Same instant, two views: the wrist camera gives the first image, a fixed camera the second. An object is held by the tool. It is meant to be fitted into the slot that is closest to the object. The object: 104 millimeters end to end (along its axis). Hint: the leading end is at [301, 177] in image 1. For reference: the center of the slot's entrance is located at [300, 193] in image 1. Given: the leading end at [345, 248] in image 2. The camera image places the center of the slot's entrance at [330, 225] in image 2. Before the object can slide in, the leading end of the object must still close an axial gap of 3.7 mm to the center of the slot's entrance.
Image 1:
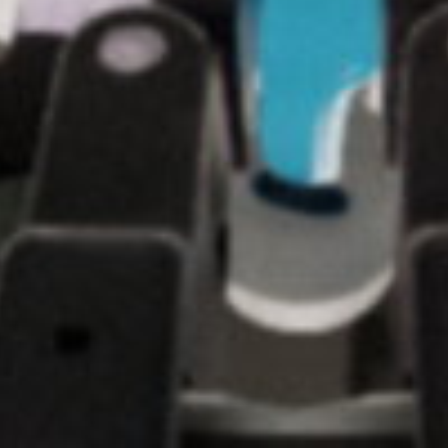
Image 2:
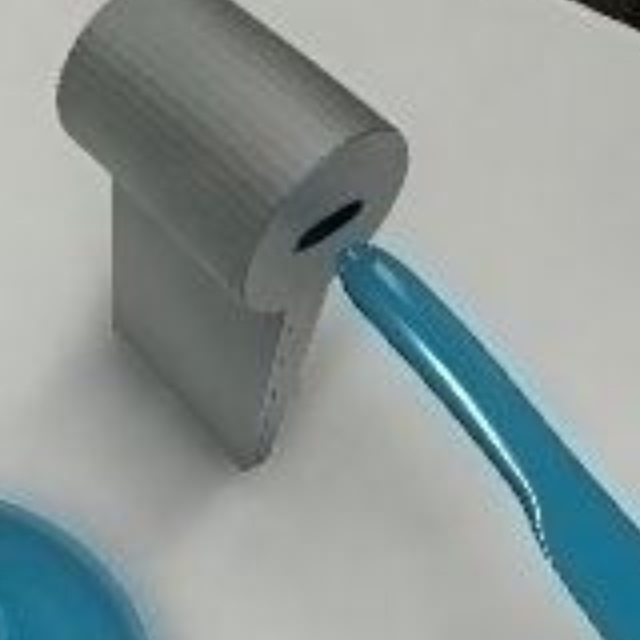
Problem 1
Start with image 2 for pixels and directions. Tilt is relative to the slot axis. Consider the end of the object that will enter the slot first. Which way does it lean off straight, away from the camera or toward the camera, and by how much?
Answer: Toward the camera, 5°
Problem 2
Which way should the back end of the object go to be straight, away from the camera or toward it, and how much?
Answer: Toward the camera, 5 degrees.
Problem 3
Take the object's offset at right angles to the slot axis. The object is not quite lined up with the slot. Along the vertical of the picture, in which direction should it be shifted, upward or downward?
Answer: Upward
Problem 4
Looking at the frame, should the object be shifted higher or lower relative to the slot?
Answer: Higher
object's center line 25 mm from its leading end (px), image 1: [303, 127]
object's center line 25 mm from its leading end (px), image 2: [457, 369]
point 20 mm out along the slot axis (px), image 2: [422, 313]
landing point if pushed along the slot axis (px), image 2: [329, 232]
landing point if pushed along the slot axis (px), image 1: [301, 182]
